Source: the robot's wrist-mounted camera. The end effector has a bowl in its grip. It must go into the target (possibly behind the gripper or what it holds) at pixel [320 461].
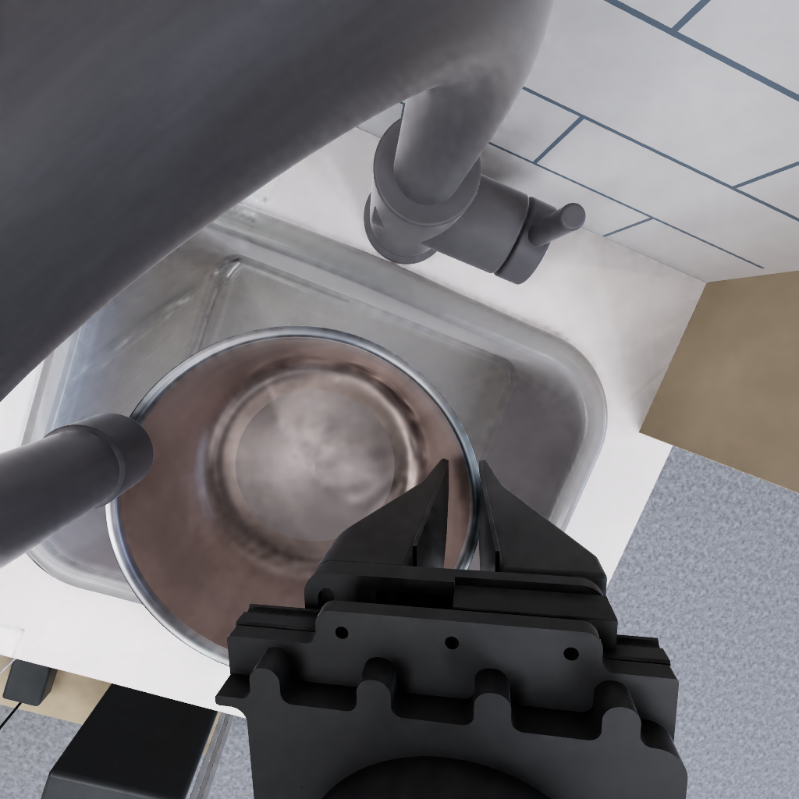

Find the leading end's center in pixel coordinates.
(316, 466)
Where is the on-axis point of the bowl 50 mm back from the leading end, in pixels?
(299, 513)
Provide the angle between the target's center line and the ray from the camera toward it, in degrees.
17°
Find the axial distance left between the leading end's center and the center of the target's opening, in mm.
7.9 mm
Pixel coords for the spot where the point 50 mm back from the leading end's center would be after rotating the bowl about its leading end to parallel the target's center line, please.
(301, 512)
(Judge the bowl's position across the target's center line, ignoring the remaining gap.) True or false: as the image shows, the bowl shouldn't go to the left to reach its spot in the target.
True
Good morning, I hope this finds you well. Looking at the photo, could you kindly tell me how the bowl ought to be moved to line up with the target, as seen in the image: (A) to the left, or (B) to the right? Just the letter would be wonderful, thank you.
B
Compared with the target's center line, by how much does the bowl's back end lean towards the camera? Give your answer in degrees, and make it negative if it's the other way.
-1
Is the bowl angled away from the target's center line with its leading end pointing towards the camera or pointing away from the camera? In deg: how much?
towards, 1°
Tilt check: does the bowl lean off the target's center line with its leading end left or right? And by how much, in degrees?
right, 1°
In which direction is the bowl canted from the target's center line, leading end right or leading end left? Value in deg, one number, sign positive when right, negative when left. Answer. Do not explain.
1
